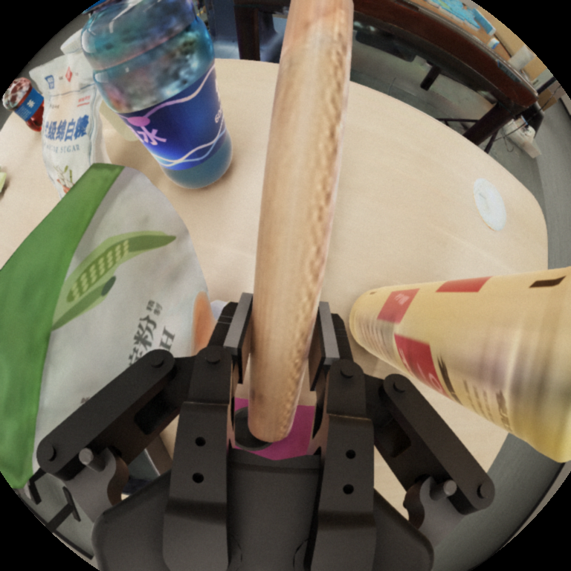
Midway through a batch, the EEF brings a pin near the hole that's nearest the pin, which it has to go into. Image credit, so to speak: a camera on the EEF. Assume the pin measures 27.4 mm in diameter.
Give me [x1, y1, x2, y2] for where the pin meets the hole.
[170, 270, 350, 450]
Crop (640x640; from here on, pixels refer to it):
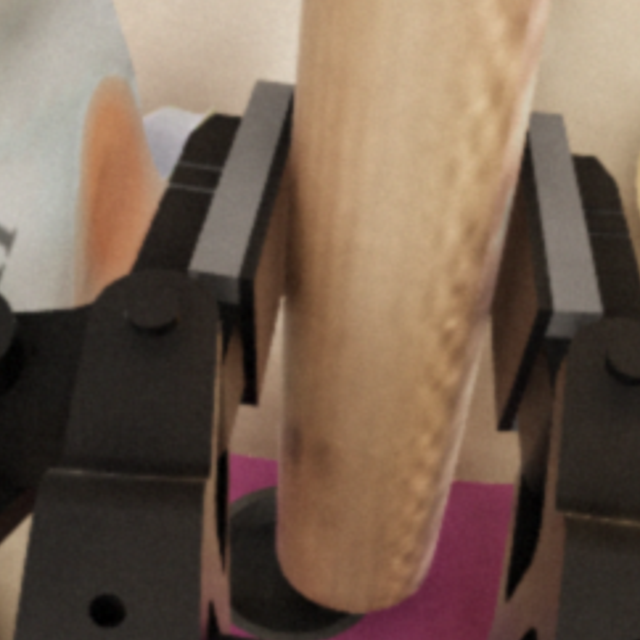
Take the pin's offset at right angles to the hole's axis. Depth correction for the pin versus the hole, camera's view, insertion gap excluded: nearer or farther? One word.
nearer
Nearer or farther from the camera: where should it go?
nearer
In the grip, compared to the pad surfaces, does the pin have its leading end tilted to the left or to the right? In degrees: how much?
0°
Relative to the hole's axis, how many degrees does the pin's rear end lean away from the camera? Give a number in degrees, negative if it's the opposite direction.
10
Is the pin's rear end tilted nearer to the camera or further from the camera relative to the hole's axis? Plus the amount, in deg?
further, 10°
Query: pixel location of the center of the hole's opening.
[291, 561]
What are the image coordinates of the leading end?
[353, 552]
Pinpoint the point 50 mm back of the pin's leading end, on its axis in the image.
[379, 353]
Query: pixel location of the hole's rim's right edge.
[371, 569]
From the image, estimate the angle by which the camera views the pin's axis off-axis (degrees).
35°
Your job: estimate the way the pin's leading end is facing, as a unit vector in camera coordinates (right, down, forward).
[-0.11, 0.93, 0.36]
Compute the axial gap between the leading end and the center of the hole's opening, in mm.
5 mm
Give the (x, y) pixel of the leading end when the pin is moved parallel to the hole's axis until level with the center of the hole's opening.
[352, 562]
